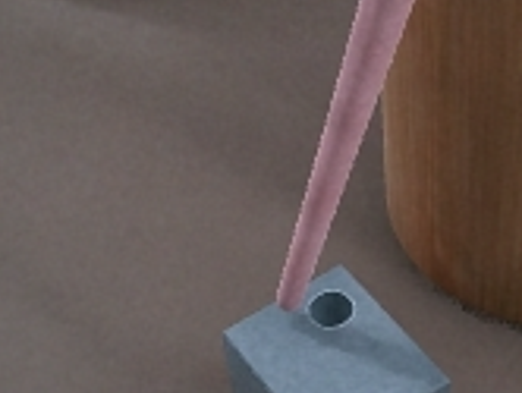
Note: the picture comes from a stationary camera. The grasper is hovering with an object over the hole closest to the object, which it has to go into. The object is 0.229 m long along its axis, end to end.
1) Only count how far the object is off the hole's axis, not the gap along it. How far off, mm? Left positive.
7 mm
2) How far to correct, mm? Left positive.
-7 mm
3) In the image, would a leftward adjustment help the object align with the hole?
No
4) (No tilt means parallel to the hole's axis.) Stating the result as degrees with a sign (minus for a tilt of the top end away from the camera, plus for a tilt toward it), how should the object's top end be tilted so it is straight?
-8°
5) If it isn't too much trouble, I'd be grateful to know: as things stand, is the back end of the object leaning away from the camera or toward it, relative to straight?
Toward
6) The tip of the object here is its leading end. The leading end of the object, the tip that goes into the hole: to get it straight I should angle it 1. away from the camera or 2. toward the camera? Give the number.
2
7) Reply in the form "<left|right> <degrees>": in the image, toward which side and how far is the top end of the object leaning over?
right 14
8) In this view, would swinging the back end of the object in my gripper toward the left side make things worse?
No
